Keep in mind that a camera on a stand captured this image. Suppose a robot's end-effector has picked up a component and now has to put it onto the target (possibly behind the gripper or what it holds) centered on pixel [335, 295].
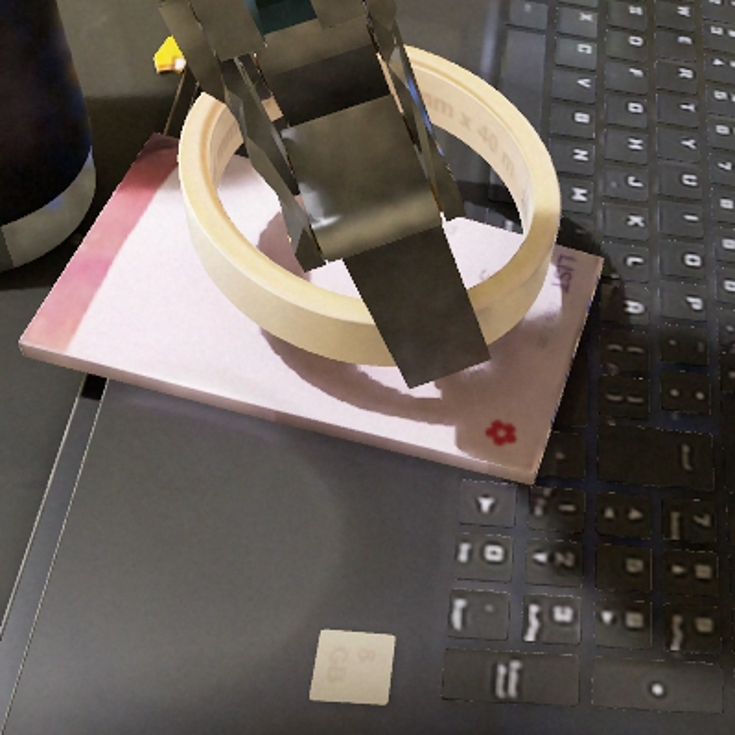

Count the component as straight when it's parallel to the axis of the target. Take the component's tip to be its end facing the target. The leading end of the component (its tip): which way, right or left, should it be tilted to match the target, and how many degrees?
Right, 2°

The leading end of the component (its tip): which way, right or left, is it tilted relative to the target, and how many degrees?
Left, 2°

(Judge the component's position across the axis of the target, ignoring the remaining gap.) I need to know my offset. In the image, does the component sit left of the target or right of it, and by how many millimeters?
Right of it, 11.1 mm

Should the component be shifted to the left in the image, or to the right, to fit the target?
It should be shifted to the left.

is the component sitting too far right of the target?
yes

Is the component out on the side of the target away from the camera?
Yes

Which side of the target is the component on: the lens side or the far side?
the far side

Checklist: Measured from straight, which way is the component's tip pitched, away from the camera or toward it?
The tip is pitched 5° away from the camera.

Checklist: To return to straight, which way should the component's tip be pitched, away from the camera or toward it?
The tip should be pitched 5° toward the camera.
